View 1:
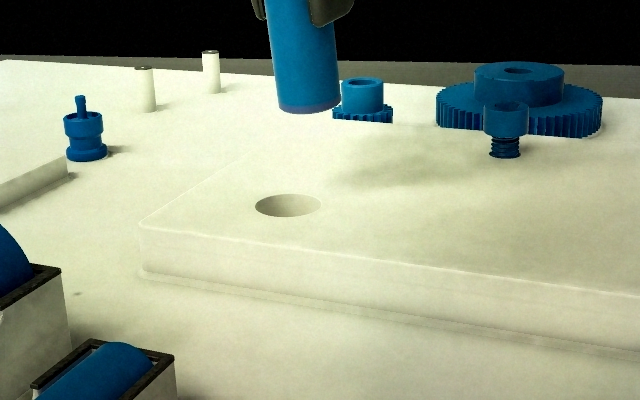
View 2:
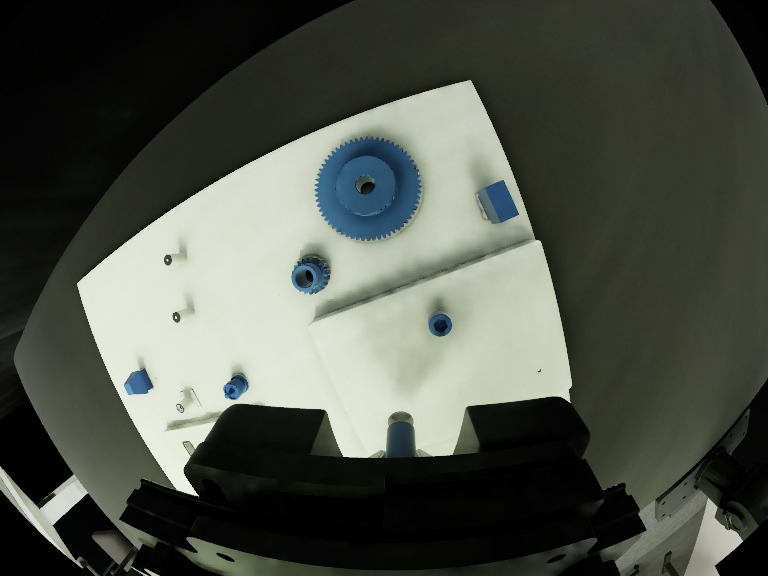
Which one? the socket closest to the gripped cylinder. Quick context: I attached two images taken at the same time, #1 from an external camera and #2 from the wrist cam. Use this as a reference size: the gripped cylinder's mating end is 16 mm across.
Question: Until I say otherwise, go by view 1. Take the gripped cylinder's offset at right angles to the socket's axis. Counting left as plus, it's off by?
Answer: -6.5 mm
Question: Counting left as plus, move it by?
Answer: 6.5 mm
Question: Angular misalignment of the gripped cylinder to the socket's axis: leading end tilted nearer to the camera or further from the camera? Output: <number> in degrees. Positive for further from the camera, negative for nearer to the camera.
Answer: 4
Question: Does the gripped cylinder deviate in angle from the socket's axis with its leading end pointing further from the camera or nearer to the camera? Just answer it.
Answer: further
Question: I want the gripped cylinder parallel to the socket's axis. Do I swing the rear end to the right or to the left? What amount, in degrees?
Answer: right, 5°
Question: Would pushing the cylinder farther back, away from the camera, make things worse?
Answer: Yes
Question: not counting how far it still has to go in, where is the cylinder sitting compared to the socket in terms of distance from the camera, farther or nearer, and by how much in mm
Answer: farther, 6.8 mm
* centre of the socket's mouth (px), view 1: (288, 204)
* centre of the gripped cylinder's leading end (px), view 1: (310, 104)
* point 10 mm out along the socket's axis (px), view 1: (286, 167)
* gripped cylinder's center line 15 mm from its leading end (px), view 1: (303, 46)
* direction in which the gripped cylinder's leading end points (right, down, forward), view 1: [0.11, 0.90, 0.42]
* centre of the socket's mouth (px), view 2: (400, 422)
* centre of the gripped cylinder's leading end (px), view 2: (400, 431)
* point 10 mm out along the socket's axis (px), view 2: (400, 430)
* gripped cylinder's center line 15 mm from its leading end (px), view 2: (400, 449)
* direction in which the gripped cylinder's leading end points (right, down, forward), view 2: [0.05, -0.26, 0.96]
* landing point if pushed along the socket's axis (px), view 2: (400, 410)
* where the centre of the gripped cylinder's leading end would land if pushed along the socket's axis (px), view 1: (313, 194)
